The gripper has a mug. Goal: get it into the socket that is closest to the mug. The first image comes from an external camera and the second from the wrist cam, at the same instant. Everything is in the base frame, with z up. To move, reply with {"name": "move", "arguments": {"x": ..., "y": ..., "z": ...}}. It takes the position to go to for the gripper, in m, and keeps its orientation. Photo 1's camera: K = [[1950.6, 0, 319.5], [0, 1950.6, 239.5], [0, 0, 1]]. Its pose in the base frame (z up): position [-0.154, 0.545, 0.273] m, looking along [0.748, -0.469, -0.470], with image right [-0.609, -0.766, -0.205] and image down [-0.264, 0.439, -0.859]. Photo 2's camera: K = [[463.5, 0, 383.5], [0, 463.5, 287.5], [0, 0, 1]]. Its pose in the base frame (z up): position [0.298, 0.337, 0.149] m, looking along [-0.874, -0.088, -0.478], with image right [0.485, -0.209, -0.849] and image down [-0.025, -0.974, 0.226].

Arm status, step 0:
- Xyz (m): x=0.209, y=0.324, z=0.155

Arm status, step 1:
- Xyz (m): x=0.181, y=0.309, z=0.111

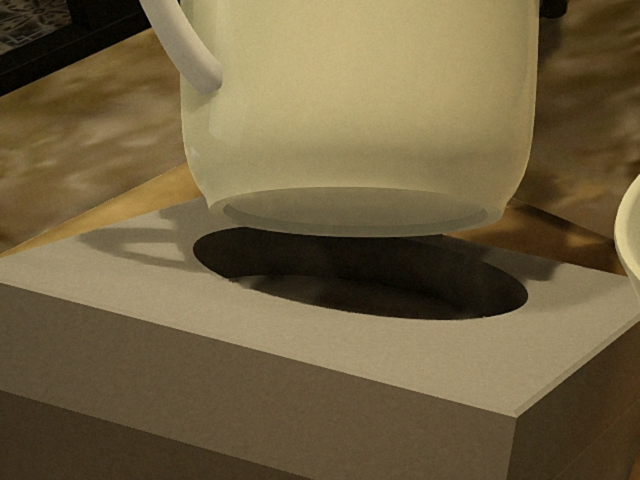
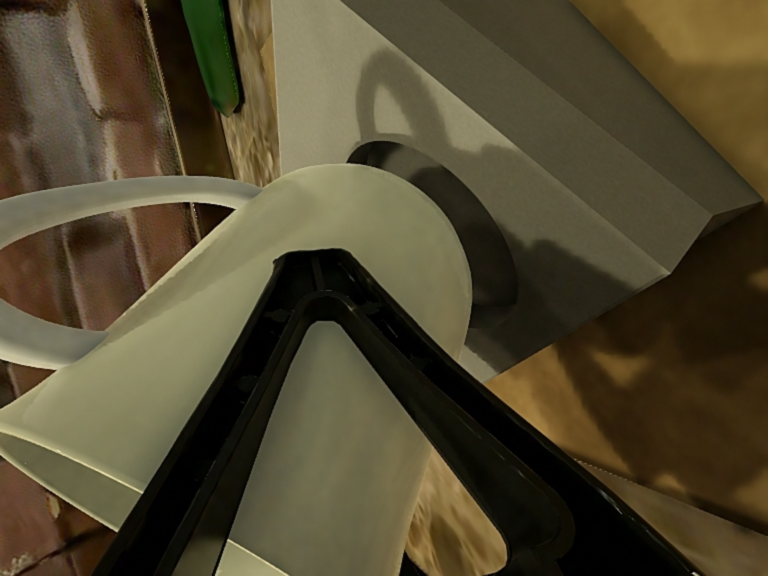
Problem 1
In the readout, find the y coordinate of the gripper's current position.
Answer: 0.309

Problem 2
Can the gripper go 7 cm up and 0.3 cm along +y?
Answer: {"name": "move", "arguments": {"x": 0.181, "y": 0.312, "z": 0.181}}

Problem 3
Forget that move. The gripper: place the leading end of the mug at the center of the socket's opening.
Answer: {"name": "move", "arguments": {"x": 0.186, "y": 0.307, "z": 0.094}}

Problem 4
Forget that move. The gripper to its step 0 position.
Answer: {"name": "move", "arguments": {"x": 0.209, "y": 0.324, "z": 0.155}}
